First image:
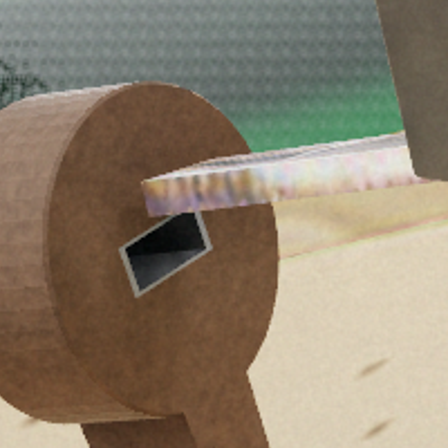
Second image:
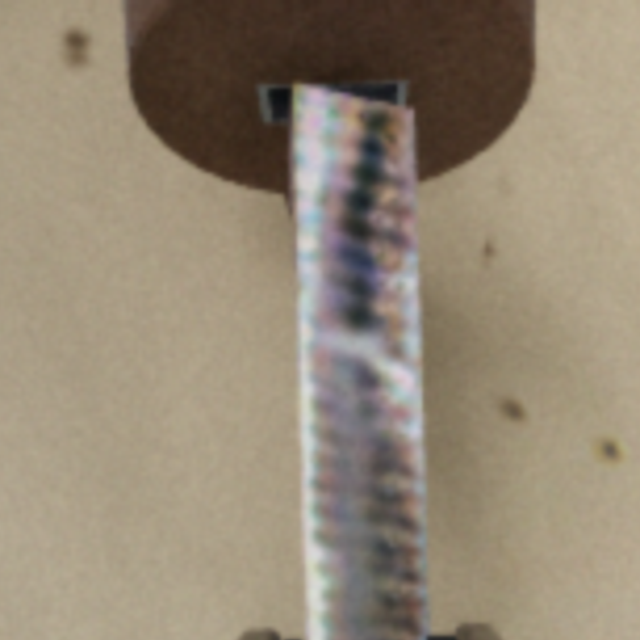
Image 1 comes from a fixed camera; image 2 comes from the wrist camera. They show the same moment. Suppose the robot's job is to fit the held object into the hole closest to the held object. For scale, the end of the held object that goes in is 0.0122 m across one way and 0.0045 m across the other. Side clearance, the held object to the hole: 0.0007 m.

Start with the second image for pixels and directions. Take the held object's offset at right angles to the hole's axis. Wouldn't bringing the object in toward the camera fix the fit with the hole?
No
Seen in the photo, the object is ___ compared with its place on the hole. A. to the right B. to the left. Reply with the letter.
A
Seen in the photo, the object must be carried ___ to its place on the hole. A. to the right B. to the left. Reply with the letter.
B
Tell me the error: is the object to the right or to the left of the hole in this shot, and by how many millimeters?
To the right, 1.8 millimeters
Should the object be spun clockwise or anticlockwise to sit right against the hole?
anticlockwise
